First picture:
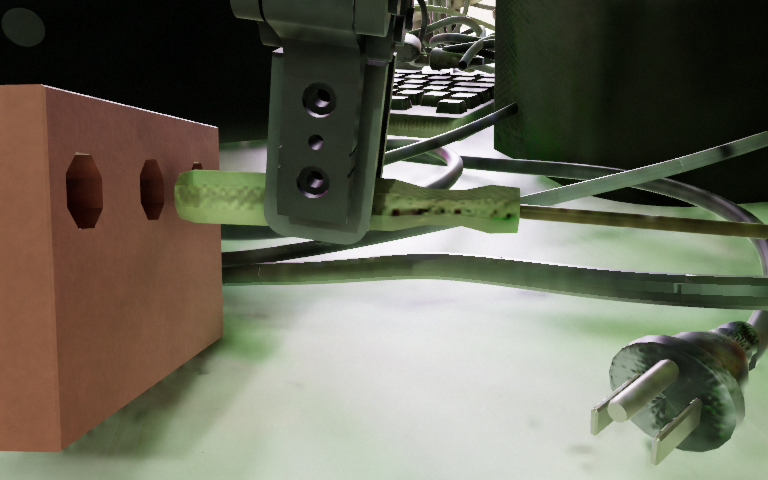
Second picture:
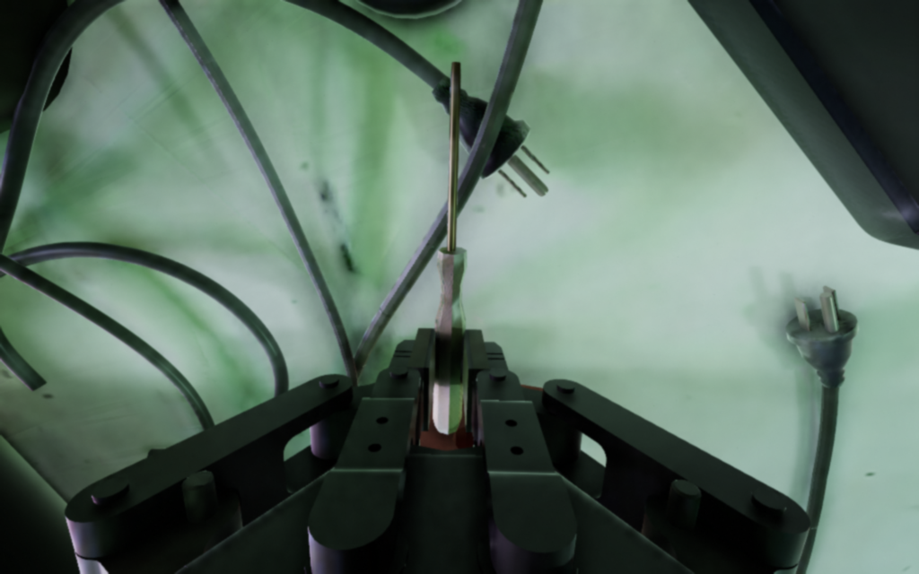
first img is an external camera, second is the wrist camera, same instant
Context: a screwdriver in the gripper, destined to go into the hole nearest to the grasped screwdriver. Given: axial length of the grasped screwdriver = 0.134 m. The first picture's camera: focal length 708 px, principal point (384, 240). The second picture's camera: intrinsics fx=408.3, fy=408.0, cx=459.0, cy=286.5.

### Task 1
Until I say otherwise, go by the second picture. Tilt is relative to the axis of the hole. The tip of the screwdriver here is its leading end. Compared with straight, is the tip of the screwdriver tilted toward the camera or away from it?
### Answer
The tip is tilted 2° toward the camera.

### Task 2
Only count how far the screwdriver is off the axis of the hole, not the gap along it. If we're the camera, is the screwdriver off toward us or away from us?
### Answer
away from us

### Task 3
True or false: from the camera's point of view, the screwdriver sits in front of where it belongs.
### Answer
False

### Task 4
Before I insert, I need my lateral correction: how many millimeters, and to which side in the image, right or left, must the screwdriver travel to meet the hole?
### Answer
8.7 mm, right

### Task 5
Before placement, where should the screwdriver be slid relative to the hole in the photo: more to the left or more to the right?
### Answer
It should be slid more to the right.

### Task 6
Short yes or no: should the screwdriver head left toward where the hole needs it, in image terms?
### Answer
No
